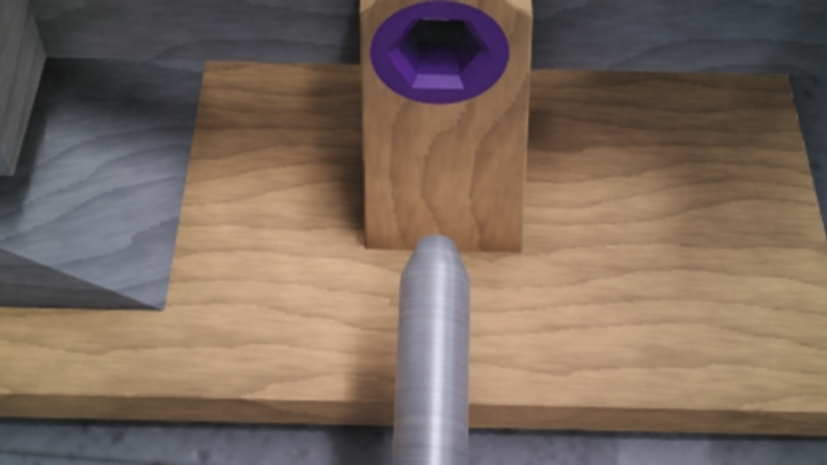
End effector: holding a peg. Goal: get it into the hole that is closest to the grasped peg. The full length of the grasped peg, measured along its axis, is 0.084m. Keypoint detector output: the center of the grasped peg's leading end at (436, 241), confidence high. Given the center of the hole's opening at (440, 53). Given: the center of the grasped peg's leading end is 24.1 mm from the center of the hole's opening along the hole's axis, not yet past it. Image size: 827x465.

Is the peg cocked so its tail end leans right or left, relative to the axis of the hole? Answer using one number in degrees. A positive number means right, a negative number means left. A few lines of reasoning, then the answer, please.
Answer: Leading end at (436, 241)
20 mm back along its center line: (431, 405)
If it were straight, that would be at (435, 390)
The difference has a component of 3.6 px left
At about 9.36 px/mm, that's 3.6 / 9.36 = 0.4 mm
Its tail end leans asin(0.4 / 20) = 1° that way, so its leading end points right
Answer: -1
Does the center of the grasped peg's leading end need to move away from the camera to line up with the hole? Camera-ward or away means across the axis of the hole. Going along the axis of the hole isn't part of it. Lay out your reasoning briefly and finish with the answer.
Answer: Leading end at (436, 241), hole at (440, 53)
Gap along the axis ≈ 24.1 mm
Pushed straight in, it lands at (437, 91)
Its miss has a component of 38.3 px away from the camera
Scale that way ≈ 5.85 px/mm
Offset = 38.3 / 5.85 = 6.5 mm
Answer: No
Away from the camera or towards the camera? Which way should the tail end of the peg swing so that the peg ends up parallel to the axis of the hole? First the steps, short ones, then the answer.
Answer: If it were straight, the peg would be seen about 52° from end-on
It's seen about 62° from end-on
Its tail end leans 62 - 52 = 10° away from the camera, so its leading end points towards the camera
Answer: Towards
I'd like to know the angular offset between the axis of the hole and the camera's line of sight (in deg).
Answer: 43
